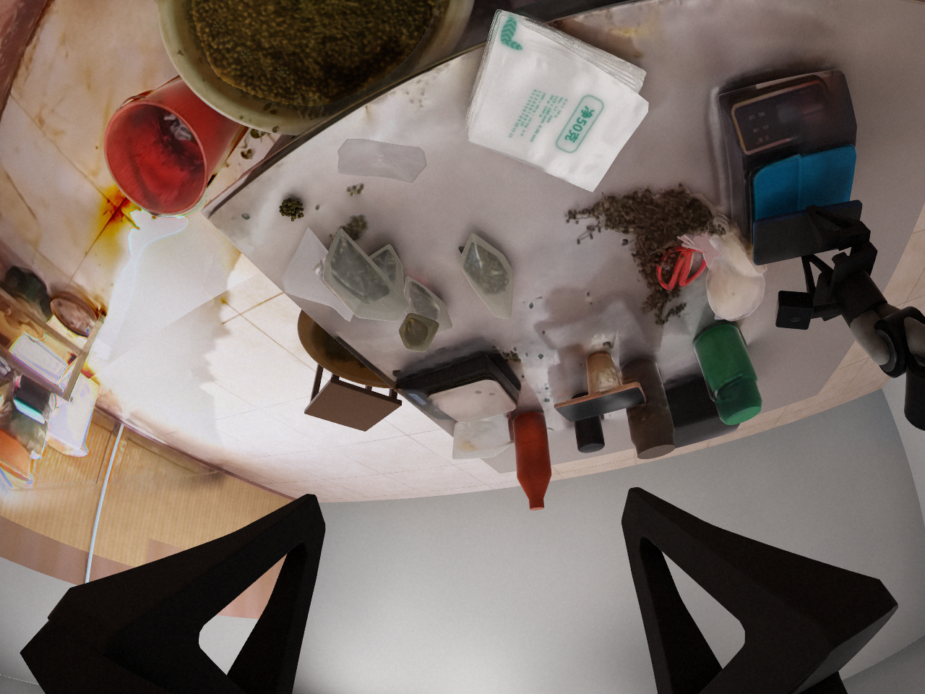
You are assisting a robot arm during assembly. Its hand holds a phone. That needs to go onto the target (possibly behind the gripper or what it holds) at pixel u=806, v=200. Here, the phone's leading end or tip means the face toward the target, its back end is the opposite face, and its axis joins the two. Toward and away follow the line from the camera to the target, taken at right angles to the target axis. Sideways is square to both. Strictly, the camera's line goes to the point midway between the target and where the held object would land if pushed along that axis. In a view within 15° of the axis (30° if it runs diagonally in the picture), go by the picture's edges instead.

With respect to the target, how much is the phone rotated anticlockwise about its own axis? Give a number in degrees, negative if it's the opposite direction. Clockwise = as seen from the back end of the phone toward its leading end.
0
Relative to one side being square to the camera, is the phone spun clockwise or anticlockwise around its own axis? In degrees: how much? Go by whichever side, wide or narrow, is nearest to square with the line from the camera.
clockwise, 31°
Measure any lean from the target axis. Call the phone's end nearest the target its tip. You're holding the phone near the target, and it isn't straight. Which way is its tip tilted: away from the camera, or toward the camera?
away
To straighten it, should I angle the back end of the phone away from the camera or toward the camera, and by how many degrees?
Away from the camera, 7 degrees
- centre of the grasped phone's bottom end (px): (807, 230)
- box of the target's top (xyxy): [751, 141, 858, 255]
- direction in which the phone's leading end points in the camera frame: [0.13, -0.83, 0.55]
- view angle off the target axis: 54°
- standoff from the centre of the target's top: 29 mm
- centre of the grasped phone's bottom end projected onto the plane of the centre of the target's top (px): (796, 215)
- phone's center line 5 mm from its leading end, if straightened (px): (809, 233)
